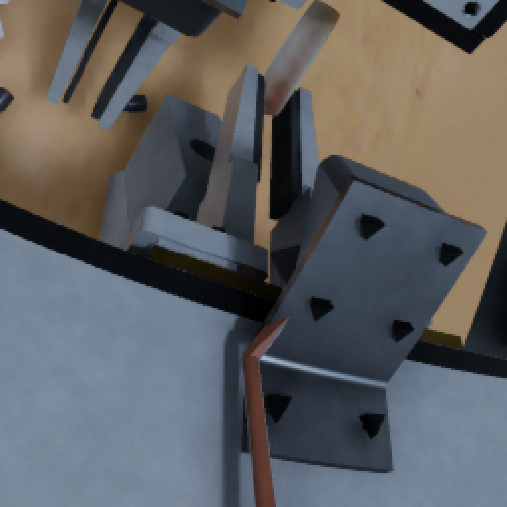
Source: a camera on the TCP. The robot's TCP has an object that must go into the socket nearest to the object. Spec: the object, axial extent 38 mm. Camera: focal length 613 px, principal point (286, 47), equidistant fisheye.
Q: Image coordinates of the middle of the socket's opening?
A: (206, 151)
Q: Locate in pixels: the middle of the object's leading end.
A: (263, 108)
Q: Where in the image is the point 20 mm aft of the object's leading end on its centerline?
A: (296, 56)
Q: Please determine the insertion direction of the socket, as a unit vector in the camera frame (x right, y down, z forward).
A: [-0.51, 0.84, 0.17]
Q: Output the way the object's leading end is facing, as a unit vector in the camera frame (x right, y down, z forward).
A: [-0.51, 0.81, 0.29]
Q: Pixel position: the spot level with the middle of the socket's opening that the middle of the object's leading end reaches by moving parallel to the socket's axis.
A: (229, 164)
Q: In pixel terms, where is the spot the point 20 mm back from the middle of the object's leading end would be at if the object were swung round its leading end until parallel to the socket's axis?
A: (296, 54)
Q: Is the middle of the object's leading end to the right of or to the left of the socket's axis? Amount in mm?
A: 8.5 mm right
